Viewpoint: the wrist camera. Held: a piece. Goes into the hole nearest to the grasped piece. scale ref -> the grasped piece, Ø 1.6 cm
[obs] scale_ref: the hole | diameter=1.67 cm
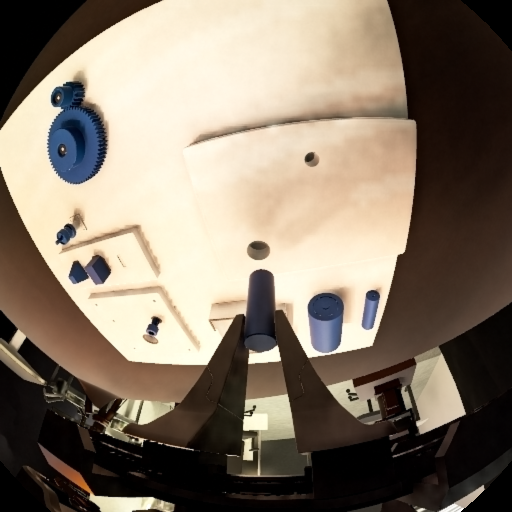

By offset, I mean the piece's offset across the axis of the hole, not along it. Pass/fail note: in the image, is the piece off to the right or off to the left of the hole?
Off to the right

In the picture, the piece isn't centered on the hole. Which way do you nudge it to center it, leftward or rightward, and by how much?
Leftward, 2.5 mm

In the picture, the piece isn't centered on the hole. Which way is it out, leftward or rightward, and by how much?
Rightward, 2.5 mm

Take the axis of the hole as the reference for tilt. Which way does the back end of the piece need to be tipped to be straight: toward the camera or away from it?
The back end needs to be tipped away from the camera.

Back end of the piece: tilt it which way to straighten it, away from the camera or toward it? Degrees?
Away from the camera, 2°

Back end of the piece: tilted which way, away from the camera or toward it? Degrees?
Toward the camera, 2°

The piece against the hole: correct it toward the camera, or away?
toward the camera

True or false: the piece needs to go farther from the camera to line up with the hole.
False
